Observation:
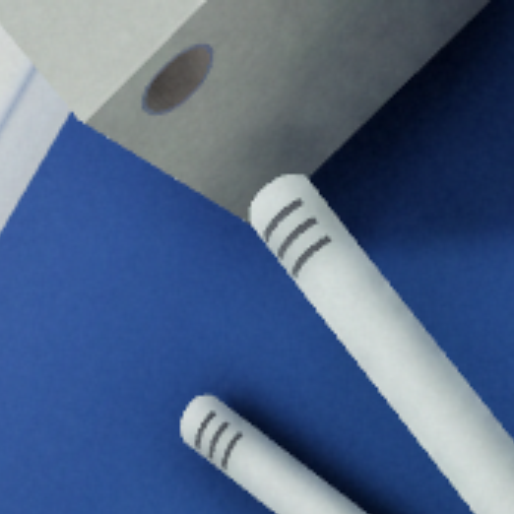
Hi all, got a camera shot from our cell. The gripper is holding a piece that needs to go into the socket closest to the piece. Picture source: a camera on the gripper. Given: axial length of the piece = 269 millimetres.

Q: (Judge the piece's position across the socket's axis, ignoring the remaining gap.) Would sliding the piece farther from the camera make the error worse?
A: No
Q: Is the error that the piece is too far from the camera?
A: No
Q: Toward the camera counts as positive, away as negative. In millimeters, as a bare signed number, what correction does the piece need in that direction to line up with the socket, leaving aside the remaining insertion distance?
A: -3.5
